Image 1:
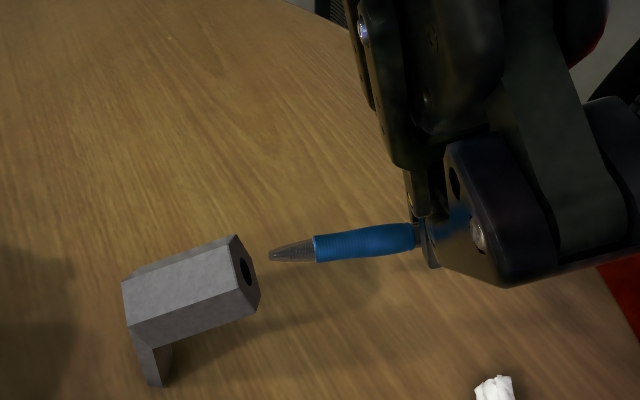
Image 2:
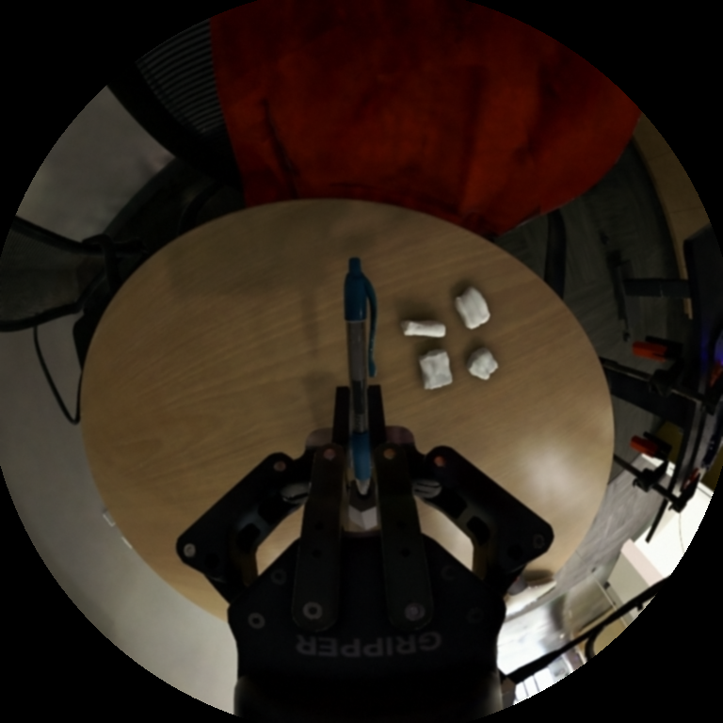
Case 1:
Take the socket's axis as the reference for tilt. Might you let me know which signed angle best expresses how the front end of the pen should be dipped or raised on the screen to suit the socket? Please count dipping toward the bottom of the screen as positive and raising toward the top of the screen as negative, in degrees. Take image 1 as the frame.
+12°
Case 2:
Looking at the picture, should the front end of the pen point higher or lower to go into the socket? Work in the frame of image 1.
lower
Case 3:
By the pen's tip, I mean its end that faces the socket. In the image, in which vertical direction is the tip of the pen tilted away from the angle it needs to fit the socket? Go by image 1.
Up
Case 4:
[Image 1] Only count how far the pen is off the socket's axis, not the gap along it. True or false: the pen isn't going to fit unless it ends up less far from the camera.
False
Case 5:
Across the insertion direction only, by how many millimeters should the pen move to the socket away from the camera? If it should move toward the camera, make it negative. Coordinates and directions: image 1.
+4.2 mm
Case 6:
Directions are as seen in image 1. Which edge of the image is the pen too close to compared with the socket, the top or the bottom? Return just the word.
top
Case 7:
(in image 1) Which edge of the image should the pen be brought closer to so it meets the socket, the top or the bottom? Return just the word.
bottom
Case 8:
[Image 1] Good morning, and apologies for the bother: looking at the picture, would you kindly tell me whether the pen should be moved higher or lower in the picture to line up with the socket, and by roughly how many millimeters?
Lower, by 2.7 mm
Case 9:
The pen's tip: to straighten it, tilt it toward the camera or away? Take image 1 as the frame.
Away, by 10°.
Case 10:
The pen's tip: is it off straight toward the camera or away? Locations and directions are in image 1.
Toward, by 10°.
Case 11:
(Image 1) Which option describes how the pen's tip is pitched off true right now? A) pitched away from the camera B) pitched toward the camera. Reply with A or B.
B
